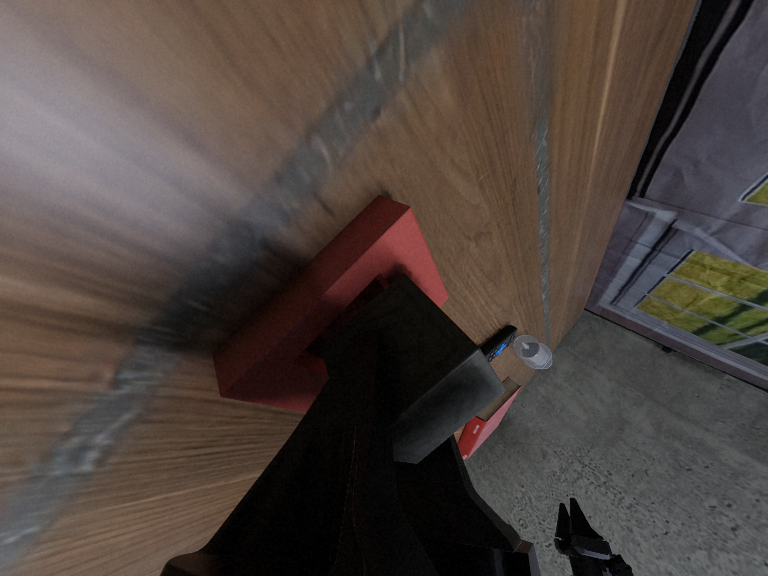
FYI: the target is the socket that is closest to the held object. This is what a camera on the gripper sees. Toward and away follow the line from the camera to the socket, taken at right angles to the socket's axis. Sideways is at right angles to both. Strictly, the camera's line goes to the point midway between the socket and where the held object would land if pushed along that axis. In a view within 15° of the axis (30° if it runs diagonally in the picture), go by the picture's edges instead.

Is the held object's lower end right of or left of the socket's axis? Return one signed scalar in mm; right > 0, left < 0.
+11.2
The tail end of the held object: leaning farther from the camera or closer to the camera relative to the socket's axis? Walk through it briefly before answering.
If it were straight, the held object would be seen about 57° from end-on
It's seen about 51° from end-on
Its tail end leans 57 - 51 = 6° closer to the camera, so its leading end points farther from the camera
Answer: Closer
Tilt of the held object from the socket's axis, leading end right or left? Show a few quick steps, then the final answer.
Leading end at (387, 331)
50 mm back along its center line: (439, 413)
If it were straight, that would be at (458, 401)
The difference has a component of 21.8 px left
At about 2.44 px/mm, that's 21.8 / 2.44 = 8.9 mm
Its tail end leans asin(8.9 / 50) = 10° that way, so its leading end points right
Answer: Right
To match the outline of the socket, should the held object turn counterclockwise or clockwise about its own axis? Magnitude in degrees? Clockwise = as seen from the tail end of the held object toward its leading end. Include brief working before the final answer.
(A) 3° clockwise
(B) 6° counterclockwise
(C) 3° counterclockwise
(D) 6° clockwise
Across its leading end, its midline runs from (350, 363) to (424, 299)
Matched to the socket, that would run from (348, 362) to (425, 300)
So it's rolled about 3° counterclockwise
Answer: A
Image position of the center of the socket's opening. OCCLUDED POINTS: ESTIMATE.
(364, 337)
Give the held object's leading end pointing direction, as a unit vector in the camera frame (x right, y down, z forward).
[-0.42, -0.52, 0.74]
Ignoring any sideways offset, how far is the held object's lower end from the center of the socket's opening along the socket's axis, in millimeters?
9.3 mm
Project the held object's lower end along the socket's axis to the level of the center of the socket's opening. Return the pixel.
(377, 322)
